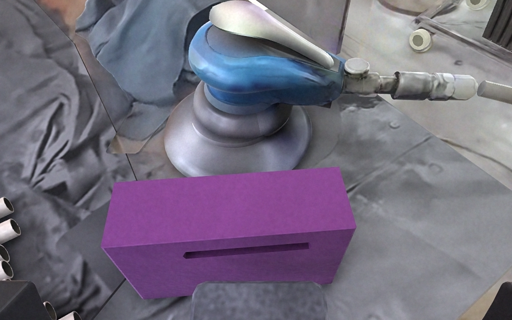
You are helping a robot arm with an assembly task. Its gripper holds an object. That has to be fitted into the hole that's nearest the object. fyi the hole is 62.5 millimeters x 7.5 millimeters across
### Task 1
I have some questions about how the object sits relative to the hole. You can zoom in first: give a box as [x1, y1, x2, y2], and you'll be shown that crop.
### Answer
[120, 80, 360, 320]
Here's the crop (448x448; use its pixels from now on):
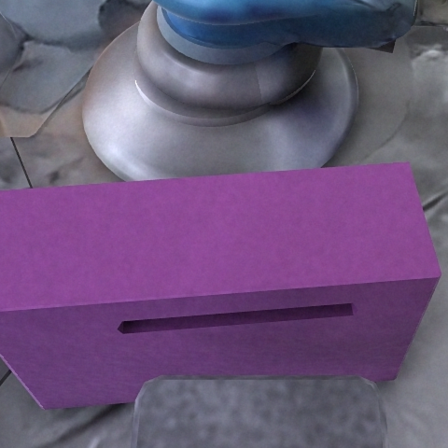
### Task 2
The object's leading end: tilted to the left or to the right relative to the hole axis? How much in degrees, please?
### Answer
Right, 4.9°
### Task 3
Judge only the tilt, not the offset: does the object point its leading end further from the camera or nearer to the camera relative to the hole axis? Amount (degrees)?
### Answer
Nearer, 3.4°
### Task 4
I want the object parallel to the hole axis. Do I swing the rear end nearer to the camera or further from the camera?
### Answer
Nearer
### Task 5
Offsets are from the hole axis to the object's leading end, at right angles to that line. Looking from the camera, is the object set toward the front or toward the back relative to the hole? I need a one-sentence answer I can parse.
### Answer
It is set toward the back.
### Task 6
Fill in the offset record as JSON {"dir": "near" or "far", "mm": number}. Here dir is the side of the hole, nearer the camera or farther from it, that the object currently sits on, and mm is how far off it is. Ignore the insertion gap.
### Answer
{"dir": "far", "mm": 2.0}
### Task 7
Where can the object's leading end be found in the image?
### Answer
[259, 374]
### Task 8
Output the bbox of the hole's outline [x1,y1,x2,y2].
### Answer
[113, 302, 359, 334]
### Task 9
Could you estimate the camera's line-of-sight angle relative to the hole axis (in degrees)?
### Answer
65.3°
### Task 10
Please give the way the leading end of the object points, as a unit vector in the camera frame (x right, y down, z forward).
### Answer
[0.00, -0.81, 0.58]
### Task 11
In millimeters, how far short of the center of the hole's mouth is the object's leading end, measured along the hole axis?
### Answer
14.3 mm
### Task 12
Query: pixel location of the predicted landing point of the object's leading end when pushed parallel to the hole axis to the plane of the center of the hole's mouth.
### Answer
[254, 320]
